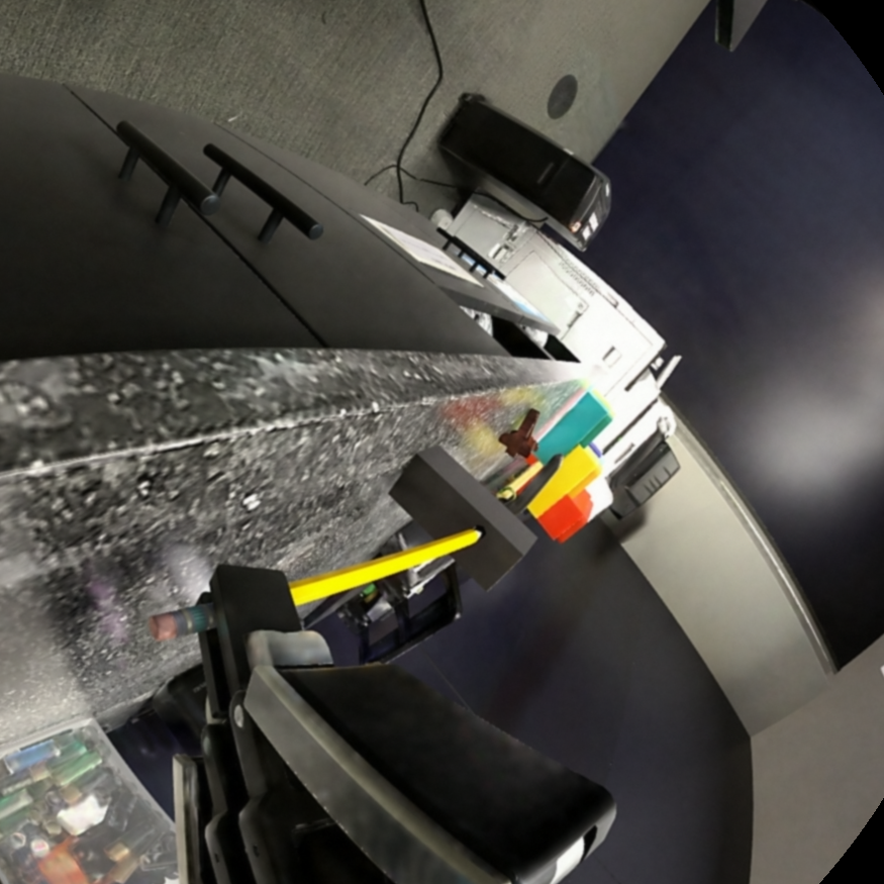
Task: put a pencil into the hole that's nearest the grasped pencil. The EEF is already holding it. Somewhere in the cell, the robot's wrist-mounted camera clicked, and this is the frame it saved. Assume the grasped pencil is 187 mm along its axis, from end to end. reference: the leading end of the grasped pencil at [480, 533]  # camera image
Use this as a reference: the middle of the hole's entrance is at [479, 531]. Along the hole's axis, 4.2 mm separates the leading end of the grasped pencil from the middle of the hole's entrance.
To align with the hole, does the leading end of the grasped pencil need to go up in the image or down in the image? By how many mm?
down, 1.0 mm
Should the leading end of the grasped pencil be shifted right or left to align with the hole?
left
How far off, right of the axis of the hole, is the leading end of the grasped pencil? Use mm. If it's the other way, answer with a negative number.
2.0
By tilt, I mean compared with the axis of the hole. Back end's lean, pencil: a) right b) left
b
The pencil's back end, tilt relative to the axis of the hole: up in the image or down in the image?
up
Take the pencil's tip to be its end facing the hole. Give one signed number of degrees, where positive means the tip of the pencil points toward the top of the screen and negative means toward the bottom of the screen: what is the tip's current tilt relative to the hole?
-9
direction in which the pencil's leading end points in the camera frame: [0.69, 0.01, 0.73]
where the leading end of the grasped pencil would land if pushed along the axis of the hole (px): [482, 530]
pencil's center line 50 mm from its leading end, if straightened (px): [440, 567]
